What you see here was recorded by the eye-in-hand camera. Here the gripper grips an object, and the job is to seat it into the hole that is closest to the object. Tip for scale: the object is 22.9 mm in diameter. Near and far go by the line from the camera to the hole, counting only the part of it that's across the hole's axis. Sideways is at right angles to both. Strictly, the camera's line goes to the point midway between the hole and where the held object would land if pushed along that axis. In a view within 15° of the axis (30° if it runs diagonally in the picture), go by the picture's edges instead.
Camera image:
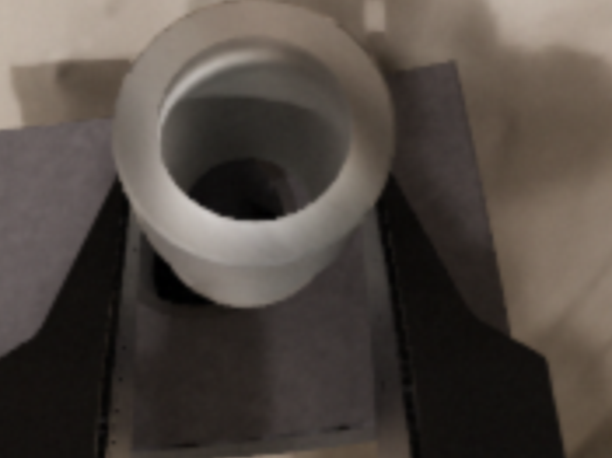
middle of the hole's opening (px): (199, 224)
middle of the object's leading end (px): (247, 222)
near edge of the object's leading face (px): (287, 297)
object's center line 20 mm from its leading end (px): (250, 185)
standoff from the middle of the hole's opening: 23.4 mm
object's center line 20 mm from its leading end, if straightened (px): (222, 167)
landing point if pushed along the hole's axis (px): (268, 268)
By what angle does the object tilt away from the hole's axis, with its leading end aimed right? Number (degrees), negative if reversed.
-5
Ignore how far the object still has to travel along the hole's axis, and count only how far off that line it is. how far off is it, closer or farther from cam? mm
closer, 10.5 mm
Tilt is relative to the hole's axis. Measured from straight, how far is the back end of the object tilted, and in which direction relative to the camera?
9°, toward the camera
